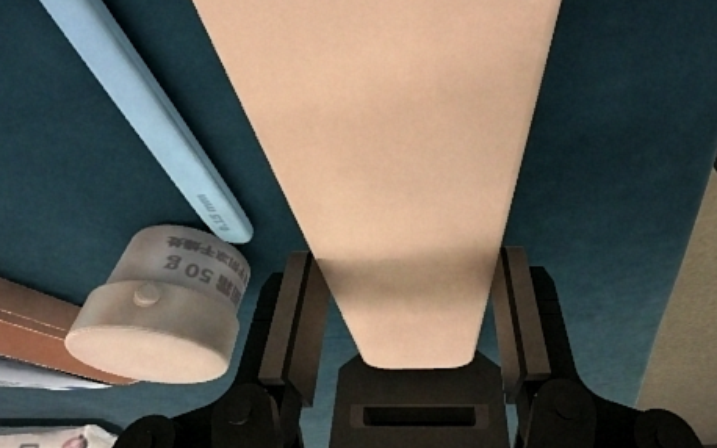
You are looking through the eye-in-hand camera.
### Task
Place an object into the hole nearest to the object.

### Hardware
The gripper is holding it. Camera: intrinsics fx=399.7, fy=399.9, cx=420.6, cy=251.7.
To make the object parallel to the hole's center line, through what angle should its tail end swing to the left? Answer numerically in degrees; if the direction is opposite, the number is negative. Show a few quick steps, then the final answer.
Leading end at [419, 362]
50 mm back along its center line: [414, 321]
If it were straight, that would be at [415, 313]
The difference has a component of 1.4 px to the left
At about 2.62 px/mm, that's 1.4 / 2.62 = 0.5 mm
Its tail end leans asin(0.5 / 50) = 1° that way, so its leading end points to the right
=> -1
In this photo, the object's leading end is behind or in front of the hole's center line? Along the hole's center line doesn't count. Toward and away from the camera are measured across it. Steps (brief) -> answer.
Leading end at [419, 362], hole at [419, 416]
Gap along the axis ≈ 9.2 mm
Pushed straight in, it lands at [419, 369]
Its miss has a component of 46.6 px away from the viewer
Scale that way ≈ 2.08 px/mm
Offset = 46.6 / 2.08 = 22.4 mm
=> behind
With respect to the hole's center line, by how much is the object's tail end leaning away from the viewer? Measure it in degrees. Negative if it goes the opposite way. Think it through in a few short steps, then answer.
If it were straight, the object would be seen about 21° from end-on
It's seen about 18° from end-on
Its tail end leans 21 - 18 = 3° toward the viewer, so its leading end points away from the viewer
=> -3
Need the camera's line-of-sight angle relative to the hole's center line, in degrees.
15°
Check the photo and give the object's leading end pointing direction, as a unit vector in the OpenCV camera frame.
[0.03, 0.54, 0.84]
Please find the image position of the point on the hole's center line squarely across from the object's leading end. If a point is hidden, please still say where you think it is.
[418, 411]
